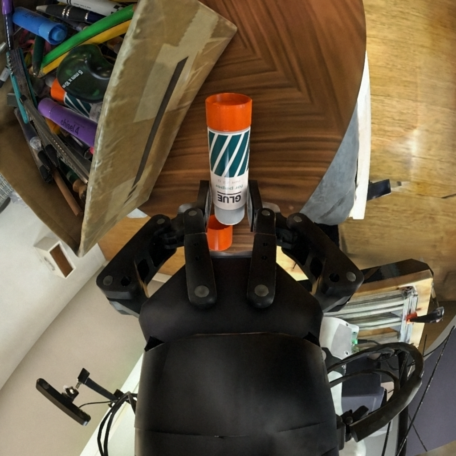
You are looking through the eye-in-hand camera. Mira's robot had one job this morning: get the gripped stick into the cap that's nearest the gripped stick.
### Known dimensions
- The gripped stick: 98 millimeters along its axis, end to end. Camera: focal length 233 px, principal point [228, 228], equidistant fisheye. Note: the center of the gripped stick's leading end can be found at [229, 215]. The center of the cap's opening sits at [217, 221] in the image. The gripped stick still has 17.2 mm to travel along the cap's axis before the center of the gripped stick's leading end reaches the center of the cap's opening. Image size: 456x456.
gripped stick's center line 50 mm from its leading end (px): [229, 165]
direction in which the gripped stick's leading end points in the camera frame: [0.01, 0.67, 0.75]
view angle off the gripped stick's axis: 45°
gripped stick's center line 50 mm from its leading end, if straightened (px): [229, 158]
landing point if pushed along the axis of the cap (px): [229, 232]
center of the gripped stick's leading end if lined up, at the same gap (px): [217, 205]
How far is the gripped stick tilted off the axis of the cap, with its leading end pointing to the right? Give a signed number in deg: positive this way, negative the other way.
1
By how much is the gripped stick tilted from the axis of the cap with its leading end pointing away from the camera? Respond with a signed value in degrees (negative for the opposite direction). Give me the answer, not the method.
13
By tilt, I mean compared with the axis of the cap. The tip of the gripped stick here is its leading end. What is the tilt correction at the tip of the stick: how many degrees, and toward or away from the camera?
13° toward the camera
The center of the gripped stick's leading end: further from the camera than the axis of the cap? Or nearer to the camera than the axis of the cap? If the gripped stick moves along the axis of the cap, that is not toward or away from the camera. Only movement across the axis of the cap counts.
nearer
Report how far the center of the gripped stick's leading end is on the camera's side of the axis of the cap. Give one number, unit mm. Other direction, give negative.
17.2
